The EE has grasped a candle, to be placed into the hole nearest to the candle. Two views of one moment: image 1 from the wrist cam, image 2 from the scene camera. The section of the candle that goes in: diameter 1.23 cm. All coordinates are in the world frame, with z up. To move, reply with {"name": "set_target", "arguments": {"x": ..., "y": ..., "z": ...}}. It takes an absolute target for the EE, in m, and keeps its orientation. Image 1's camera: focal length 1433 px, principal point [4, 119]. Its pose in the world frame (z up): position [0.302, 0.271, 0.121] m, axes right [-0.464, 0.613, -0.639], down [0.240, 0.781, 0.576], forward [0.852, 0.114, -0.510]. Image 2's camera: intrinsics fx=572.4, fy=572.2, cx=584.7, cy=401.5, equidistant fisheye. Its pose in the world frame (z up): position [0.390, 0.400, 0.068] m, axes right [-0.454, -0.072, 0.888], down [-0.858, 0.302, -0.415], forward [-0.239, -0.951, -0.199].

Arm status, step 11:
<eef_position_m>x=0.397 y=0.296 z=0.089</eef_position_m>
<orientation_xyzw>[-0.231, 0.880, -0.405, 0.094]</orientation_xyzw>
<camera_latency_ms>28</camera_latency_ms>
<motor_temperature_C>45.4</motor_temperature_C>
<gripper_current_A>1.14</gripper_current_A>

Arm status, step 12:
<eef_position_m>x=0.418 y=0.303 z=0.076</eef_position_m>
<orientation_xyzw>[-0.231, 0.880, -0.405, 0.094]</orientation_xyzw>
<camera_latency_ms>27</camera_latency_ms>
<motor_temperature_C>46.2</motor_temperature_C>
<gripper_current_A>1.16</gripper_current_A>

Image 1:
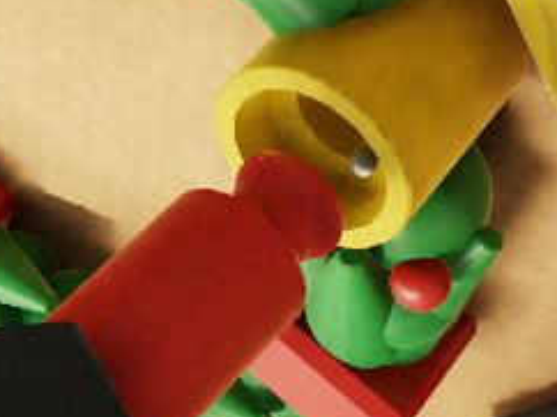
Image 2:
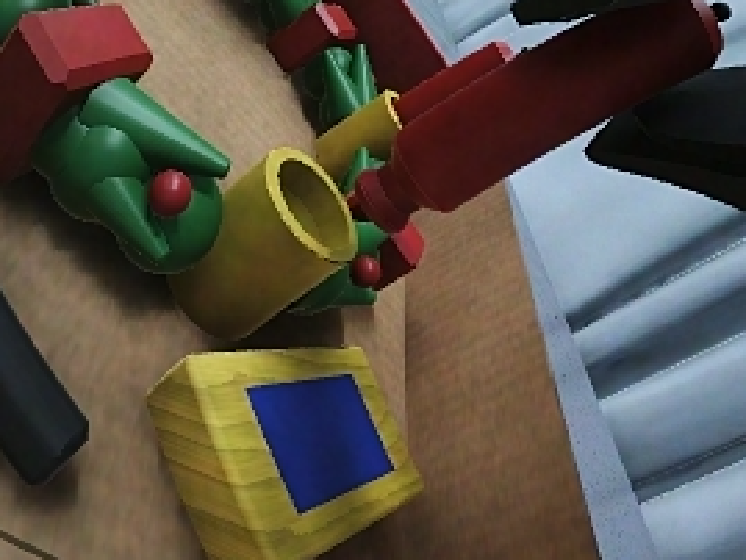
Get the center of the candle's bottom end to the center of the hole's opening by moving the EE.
{"name": "set_target", "arguments": {"x": 0.424, "y": 0.304, "z": 0.067}}
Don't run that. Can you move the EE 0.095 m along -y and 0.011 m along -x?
{"name": "set_target", "arguments": {"x": 0.407, "y": 0.208, "z": 0.076}}
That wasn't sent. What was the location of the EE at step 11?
x=0.397 y=0.296 z=0.089
